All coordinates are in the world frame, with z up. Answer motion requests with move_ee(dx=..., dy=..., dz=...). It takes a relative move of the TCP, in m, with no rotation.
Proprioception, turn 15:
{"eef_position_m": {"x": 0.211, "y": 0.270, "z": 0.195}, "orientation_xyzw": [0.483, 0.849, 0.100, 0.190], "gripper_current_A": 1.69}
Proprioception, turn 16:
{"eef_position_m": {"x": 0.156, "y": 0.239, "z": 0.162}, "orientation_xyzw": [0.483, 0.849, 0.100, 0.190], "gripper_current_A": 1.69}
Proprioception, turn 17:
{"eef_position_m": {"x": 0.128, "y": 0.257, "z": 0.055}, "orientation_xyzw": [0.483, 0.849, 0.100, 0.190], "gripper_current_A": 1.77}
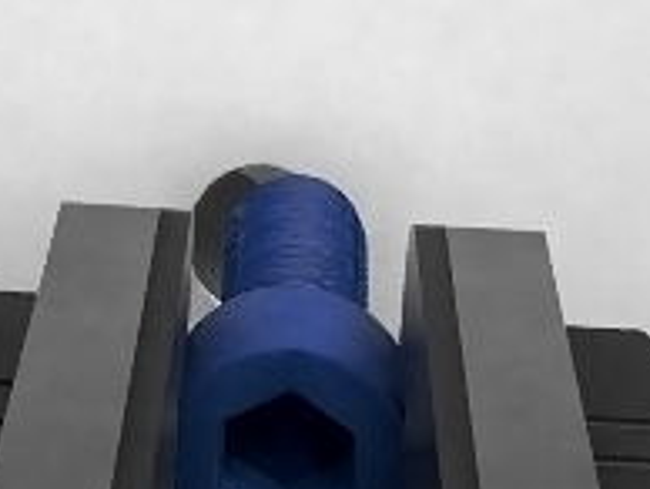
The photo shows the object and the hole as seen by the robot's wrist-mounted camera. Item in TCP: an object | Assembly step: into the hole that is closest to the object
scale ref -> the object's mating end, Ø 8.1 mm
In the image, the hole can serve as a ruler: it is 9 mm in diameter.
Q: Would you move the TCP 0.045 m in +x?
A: move_ee(dx=0.045, dy=0.000, dz=0.000)
